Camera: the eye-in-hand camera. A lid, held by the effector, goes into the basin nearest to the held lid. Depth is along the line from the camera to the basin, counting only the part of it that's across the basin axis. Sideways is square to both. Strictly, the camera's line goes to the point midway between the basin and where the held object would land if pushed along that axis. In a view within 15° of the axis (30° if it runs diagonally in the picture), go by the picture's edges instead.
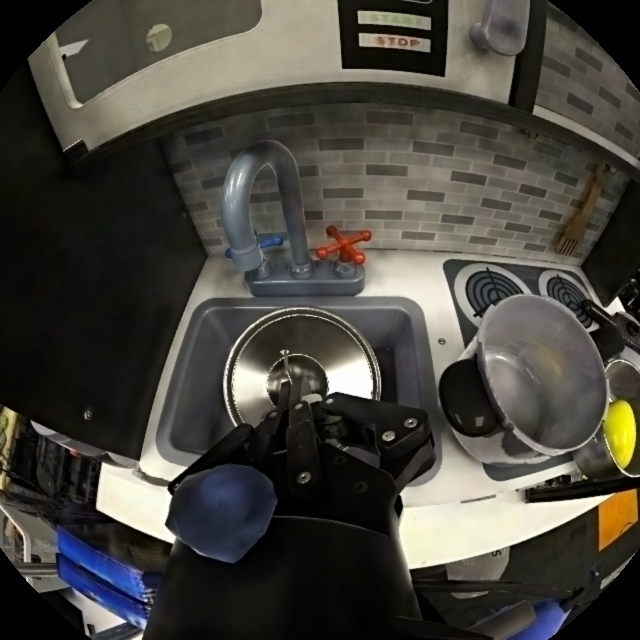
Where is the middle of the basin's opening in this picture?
(292, 377)
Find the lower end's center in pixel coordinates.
(299, 385)
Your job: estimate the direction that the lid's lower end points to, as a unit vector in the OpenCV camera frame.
[0.13, 0.23, 0.97]
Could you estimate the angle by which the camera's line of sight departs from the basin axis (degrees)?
25°
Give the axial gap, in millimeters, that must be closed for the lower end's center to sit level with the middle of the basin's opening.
31 mm
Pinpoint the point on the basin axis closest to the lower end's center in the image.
(285, 362)
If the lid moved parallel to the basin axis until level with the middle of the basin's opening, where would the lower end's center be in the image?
(304, 398)
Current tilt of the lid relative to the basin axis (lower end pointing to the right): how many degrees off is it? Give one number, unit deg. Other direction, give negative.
11
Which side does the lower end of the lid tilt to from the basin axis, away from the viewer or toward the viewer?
away
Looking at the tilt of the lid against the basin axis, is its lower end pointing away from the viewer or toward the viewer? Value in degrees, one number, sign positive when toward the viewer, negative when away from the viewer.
-19
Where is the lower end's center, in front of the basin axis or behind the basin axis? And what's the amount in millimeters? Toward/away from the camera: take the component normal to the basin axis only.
in front, 23 mm
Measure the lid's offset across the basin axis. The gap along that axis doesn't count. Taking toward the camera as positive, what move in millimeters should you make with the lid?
-23 mm
